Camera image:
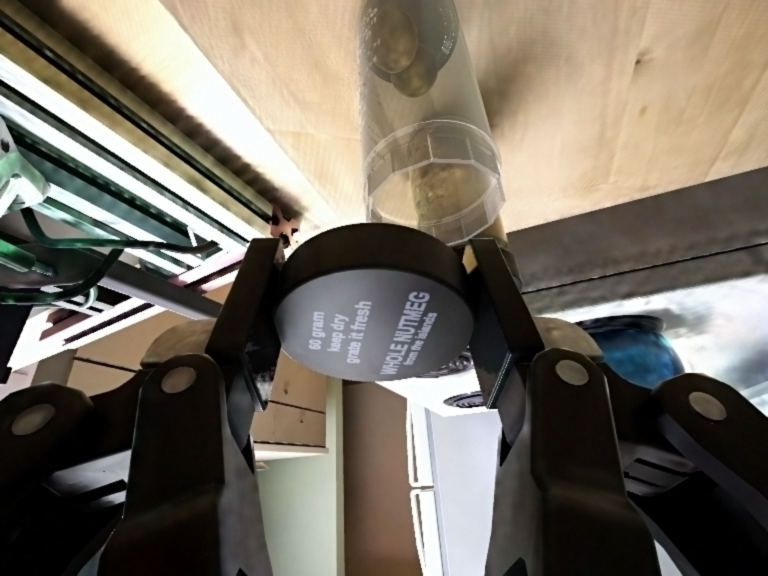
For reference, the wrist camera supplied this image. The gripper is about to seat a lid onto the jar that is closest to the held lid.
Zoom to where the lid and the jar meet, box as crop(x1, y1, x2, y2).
crop(140, 0, 590, 450)
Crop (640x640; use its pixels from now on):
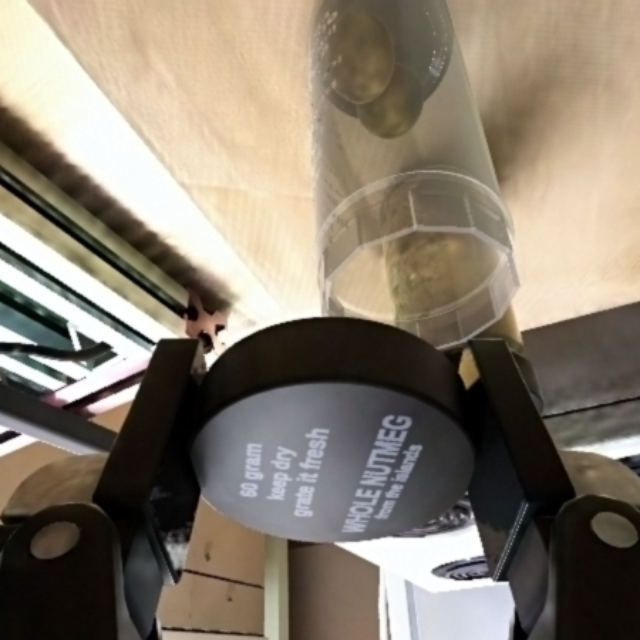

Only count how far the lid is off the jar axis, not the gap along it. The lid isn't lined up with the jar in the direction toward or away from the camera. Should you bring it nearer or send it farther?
Farther

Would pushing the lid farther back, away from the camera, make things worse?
No

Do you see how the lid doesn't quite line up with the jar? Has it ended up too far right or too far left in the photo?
It's ended up too far left.

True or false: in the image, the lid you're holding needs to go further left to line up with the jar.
False

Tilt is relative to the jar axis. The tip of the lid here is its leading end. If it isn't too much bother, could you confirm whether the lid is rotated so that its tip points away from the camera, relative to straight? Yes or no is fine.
Yes

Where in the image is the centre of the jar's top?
[419, 300]

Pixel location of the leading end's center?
[334, 419]

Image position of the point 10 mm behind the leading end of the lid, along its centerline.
[334, 463]

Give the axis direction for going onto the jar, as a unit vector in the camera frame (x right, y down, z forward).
[-0.06, -0.89, 0.46]

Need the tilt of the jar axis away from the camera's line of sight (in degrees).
52°

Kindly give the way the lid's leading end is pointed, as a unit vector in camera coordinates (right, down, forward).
[-0.01, -0.76, 0.65]

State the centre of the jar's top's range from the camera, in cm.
12.2 cm

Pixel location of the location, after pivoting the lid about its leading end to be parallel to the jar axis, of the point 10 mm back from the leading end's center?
[337, 468]

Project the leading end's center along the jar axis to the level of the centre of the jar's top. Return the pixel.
[326, 292]

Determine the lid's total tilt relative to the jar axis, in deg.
13°
